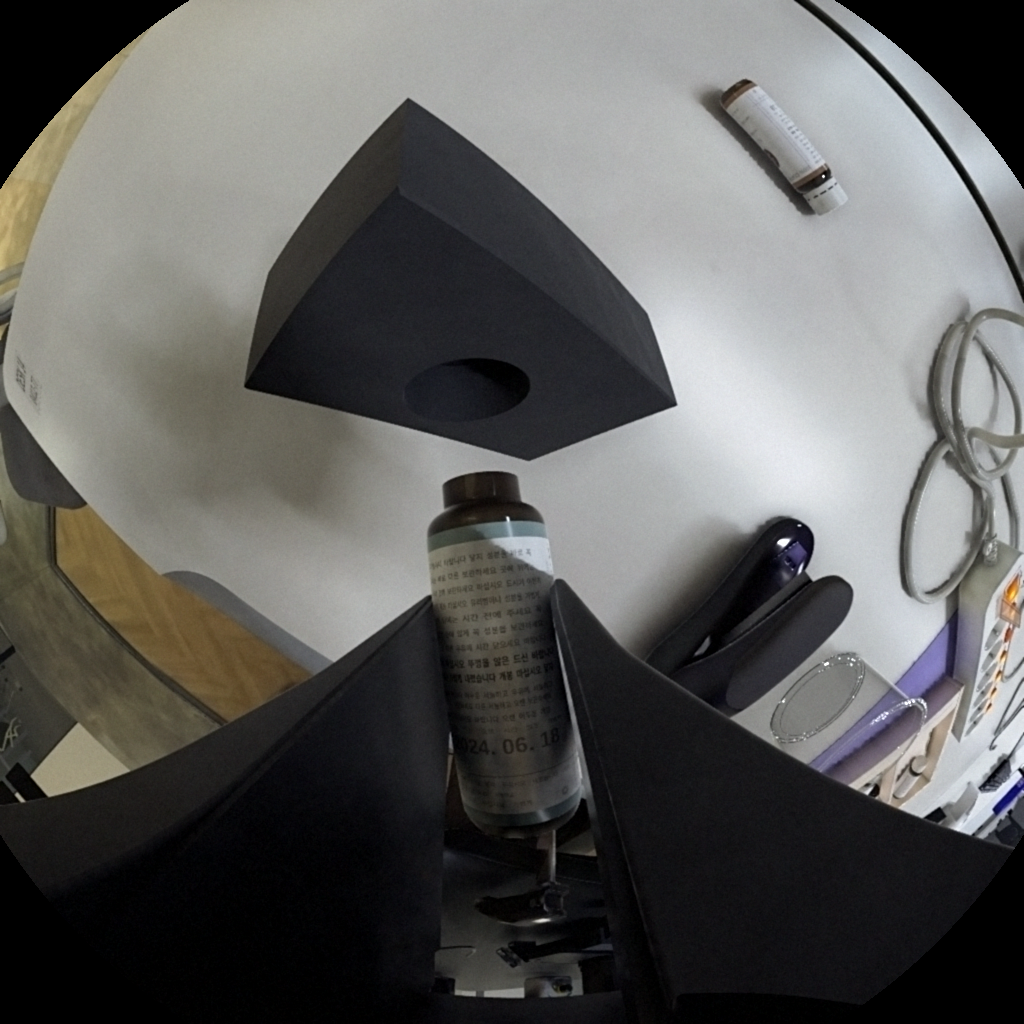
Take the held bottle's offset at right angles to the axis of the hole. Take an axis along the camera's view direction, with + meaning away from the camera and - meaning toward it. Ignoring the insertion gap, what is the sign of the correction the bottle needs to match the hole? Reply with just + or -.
+
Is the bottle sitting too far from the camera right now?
No
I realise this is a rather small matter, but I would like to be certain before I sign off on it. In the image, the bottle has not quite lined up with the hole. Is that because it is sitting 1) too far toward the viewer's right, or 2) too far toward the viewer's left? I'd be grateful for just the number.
1
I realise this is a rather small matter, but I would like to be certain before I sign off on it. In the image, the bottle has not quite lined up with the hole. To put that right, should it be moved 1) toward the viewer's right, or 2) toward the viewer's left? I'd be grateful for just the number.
2
